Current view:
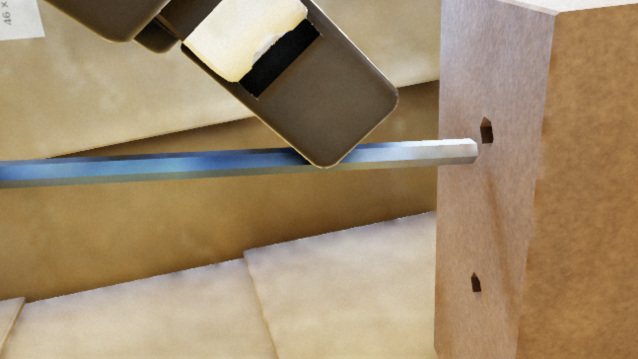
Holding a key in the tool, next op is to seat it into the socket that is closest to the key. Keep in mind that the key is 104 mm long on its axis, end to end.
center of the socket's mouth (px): [486, 133]
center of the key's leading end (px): [472, 151]
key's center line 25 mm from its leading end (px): [358, 156]
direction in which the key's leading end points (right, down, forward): [0.99, -0.05, 0.11]
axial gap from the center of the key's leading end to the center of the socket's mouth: 0.23 cm
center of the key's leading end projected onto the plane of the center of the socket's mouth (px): [483, 149]
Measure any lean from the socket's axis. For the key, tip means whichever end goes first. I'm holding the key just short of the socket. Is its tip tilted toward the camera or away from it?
Away from the camera.
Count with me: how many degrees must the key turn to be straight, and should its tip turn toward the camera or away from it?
9 degrees, toward the camera.
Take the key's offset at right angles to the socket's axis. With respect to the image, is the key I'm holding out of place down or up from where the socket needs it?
down
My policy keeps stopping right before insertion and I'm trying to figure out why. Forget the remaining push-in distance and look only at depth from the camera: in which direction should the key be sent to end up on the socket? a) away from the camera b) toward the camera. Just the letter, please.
b
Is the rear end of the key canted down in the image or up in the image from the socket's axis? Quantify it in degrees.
3 degrees up
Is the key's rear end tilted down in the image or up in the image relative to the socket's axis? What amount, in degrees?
3 degrees up
